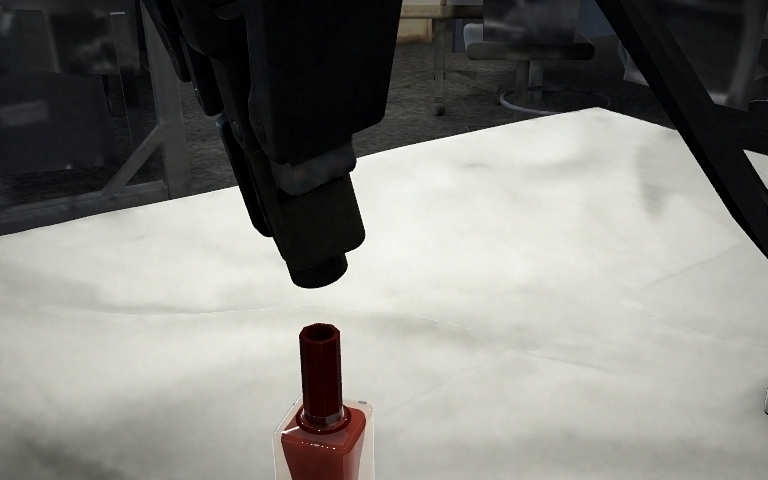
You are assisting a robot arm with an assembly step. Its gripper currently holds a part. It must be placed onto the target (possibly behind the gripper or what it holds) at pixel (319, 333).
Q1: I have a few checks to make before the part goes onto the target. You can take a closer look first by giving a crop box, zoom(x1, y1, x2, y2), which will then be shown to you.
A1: zoom(230, 220, 450, 440)
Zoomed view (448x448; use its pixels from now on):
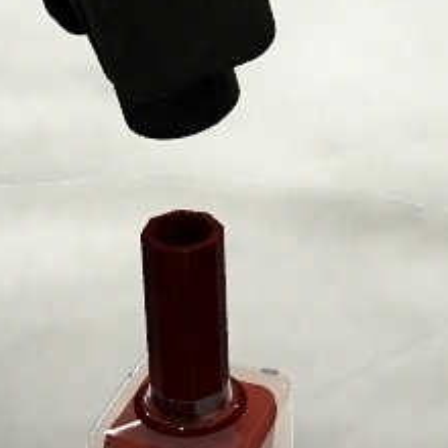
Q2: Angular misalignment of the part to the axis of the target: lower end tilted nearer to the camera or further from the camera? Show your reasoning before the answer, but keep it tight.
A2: Lower end at x=182, y=104
10 mm back along its center line: x=165, y=46
If it were straight, that would be at x=179, y=40
The difference has a component of 3.8 px nearer to the camera
At about 2.99 px/mm, that's 3.8 / 2.99 = 1.3 mm
Its tail end leans asin(1.3 / 10) = 7° that way, so its lower end points further from the camera
So: further
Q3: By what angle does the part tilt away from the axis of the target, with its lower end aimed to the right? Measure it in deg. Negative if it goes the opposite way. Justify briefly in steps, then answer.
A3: Lower end at x=182, y=104
10 mm back along its center line: x=165, y=46
If it were straight, that would be at x=179, y=40
The difference has a component of 15.0 px to the left
At about 7.24 px/mm, that's 15.0 / 7.24 = 2.1 mm
Its tail end leans asin(2.1 / 10) = 12° that way, so its lower end points to the right
So: 12
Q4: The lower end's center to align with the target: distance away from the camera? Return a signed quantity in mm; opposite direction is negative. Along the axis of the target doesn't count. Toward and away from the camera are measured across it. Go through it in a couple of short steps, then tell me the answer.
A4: Lower end at x=182, y=104, target at x=182, y=230
Gap along the axis ≈ 25.6 mm
Pushed straight on, it lands at x=190, y=258
Its miss has a component of 28.8 px nearer to the camera
Scale that way ≈ 3.5 px/mm
Offset = 28.8 / 3.5 = 8.2 mm
So: 8.2
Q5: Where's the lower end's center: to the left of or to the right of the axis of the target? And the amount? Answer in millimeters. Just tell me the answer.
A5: 1.0 mm right
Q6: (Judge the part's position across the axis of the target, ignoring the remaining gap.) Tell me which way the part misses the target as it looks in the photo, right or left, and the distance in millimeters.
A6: Right, 1.0 millimeters
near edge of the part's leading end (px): x=186, y=138
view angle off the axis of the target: 59°
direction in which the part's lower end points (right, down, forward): [0.20, 0.82, 0.53]
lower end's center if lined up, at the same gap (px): x=174, y=79
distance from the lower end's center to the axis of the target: 8.3 mm
